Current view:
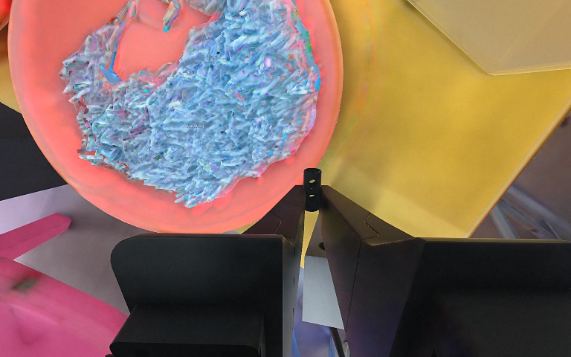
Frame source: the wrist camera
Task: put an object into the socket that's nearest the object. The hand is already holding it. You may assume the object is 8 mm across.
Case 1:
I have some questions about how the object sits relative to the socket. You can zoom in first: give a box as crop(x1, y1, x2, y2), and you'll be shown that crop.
crop(230, 150, 370, 290)
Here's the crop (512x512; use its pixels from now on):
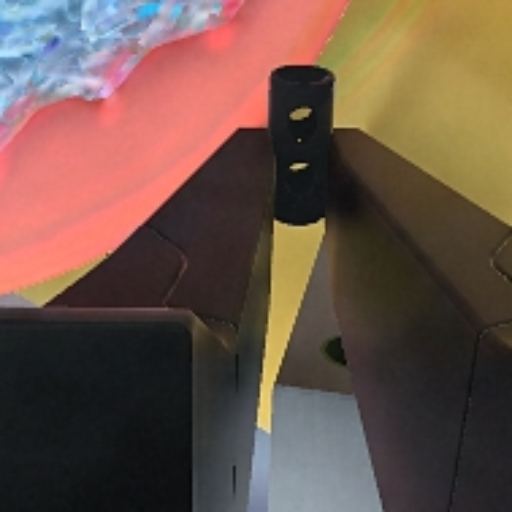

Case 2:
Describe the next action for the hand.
Tilt the object's rear end 10° away from the viewer, pivoting on its leading end. Move the object 9.1 mm to the right and 4.5 mm away from the viewer. Then guide it straight in.

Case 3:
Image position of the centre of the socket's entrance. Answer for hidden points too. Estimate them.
[360, 351]

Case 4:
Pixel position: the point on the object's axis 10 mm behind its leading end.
[299, 140]

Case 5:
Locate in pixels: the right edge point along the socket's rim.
[395, 354]

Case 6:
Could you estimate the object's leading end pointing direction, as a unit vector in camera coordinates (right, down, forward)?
[0.00, 0.93, 0.36]

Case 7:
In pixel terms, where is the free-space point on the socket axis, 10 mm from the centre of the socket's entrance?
[364, 281]

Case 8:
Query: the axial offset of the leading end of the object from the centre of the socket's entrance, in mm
20.3 mm

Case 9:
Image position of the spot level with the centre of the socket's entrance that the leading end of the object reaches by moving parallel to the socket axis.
[290, 361]
